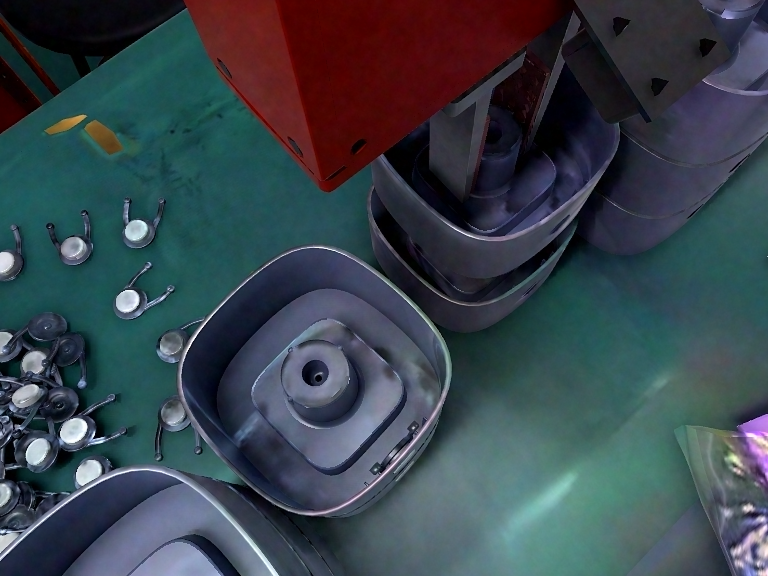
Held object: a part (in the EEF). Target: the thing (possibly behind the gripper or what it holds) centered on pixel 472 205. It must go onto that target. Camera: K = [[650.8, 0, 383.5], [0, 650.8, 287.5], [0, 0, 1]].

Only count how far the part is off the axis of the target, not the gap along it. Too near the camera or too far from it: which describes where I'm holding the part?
Too far from it.
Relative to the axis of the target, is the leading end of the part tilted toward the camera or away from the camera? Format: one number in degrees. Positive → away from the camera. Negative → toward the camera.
1.8
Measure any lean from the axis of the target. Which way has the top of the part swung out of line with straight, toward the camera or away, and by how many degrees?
Toward the camera, 1.8°
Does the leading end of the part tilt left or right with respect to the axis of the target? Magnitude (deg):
Left, 0.9 degrees
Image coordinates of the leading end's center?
(478, 178)
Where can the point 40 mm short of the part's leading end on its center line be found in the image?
(491, 128)
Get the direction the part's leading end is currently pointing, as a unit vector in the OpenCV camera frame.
[0.03, 0.31, 0.95]
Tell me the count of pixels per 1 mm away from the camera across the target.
2.0
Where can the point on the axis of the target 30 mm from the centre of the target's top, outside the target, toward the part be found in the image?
(479, 170)
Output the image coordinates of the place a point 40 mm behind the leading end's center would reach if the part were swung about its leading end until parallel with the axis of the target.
(490, 124)
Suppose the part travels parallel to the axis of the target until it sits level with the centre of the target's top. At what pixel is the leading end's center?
(476, 188)
